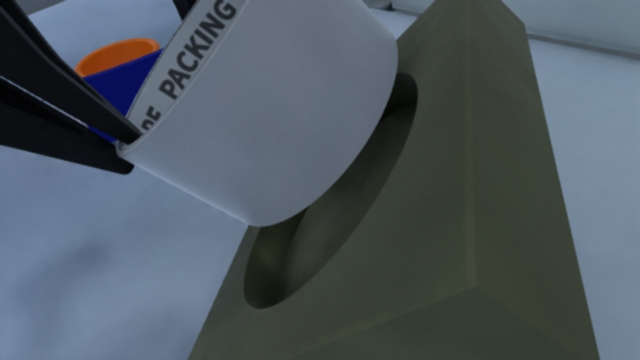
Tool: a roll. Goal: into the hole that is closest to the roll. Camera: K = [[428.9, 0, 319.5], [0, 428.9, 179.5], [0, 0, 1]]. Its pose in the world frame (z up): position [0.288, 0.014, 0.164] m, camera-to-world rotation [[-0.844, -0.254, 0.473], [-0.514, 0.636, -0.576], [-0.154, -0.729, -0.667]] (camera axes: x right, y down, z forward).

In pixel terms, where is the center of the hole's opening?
(320, 183)
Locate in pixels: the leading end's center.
(304, 120)
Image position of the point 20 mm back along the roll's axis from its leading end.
(260, 87)
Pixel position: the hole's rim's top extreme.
(399, 72)
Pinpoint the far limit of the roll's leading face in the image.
(269, 99)
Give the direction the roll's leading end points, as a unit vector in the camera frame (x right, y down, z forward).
[0.71, 0.47, 0.52]
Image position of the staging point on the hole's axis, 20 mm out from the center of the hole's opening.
(267, 147)
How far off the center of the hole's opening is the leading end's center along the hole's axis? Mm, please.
11.5 mm
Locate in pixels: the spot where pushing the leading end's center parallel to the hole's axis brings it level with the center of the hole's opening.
(329, 138)
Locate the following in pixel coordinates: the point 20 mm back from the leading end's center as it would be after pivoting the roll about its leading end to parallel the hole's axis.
(257, 86)
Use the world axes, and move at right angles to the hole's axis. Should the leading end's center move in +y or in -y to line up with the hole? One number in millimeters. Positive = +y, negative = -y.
24.2
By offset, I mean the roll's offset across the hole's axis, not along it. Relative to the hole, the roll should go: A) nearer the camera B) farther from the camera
A
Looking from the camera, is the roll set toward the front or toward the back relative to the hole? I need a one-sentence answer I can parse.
It is set toward the back.
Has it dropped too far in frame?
No
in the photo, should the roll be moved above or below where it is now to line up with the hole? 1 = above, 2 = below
2
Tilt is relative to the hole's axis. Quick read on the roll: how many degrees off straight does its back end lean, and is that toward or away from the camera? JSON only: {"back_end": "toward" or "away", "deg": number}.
{"back_end": "toward", "deg": 15}
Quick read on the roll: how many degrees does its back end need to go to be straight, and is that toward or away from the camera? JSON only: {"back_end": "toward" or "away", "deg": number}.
{"back_end": "away", "deg": 15}
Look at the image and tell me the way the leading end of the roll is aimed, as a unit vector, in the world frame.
[-0.47, -0.36, -0.80]
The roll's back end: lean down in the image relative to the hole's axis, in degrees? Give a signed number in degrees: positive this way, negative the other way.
0
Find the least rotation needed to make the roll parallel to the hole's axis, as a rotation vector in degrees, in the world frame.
[5, 12, -8]
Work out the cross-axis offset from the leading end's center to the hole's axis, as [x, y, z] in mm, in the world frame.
[-11.2, 24.2, 3.1]
